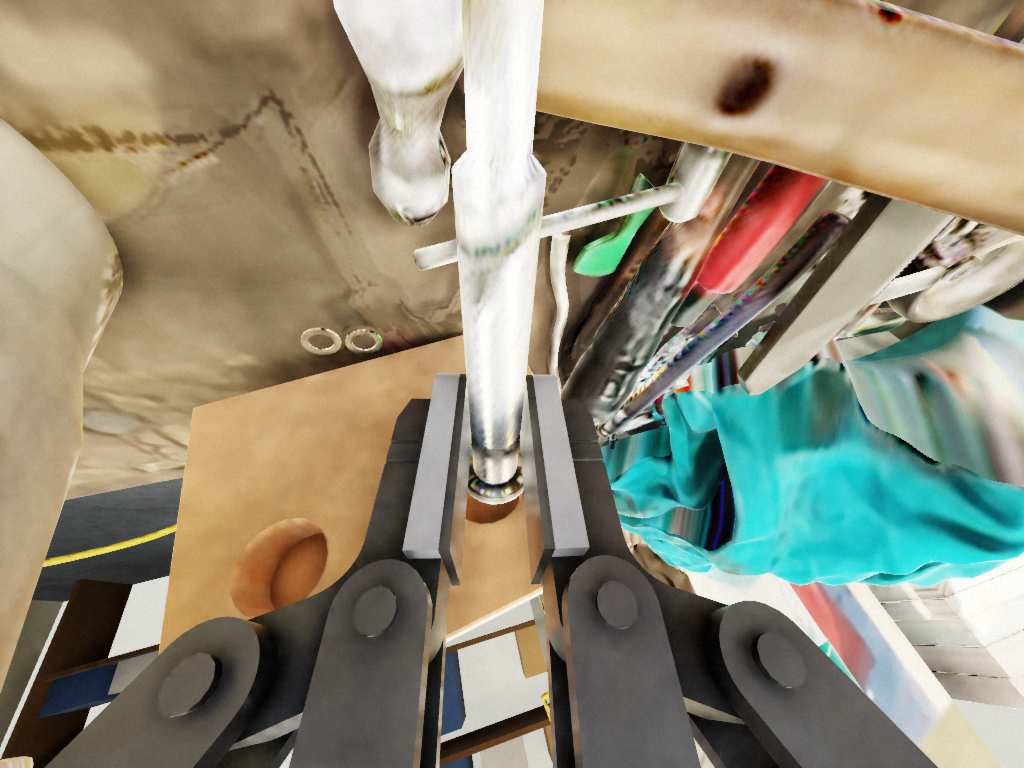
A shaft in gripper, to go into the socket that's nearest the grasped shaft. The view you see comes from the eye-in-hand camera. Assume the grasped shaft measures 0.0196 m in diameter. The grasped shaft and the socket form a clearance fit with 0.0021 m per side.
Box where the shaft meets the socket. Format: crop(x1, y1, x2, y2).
crop(350, 260, 730, 640)
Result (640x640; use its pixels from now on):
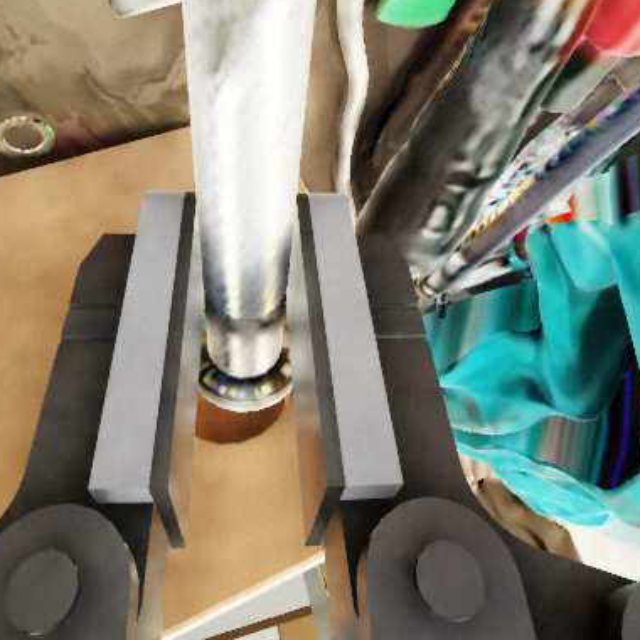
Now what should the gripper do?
Tilt the shaft's tail end 8° closer to the camera, pivoting on its leading end. Move the shaft 3.1 mm left. Then guide it straight in.
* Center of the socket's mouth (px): [227, 376]
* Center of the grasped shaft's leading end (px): [244, 358]
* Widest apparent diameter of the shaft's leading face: 114 px
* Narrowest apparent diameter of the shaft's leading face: 103 px
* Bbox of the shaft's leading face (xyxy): [187, 310, 301, 414]
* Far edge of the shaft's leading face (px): [241, 309]
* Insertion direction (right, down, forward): [-0.04, 0.59, 0.81]
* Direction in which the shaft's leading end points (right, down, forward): [-0.04, 0.70, 0.71]
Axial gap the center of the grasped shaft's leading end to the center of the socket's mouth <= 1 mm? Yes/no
No
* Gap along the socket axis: 10.0 mm
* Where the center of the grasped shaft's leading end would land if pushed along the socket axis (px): [244, 378]
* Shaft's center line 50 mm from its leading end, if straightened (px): [243, 168]
